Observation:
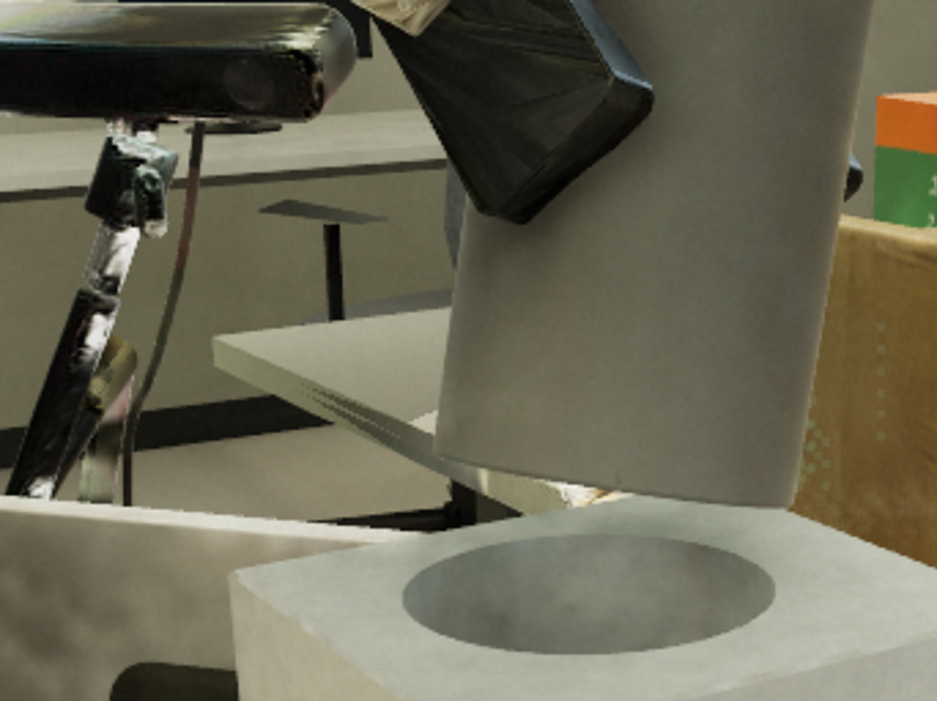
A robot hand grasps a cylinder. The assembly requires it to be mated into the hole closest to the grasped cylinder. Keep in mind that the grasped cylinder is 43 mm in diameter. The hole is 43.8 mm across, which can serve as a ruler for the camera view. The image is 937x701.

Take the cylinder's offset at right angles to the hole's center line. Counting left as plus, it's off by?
-3.1 mm
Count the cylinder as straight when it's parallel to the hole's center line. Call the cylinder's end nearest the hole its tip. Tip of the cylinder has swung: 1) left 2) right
1
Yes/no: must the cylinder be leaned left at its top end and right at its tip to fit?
yes
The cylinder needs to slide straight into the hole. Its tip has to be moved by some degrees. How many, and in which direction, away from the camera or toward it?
12 degrees, away from the camera.
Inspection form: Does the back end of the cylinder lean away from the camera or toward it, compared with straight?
The back end leans 12° away from the camera.
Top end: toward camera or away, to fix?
toward
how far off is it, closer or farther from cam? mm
farther, 6.1 mm
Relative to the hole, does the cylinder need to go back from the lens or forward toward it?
Forward toward the lens, 6.1 mm.
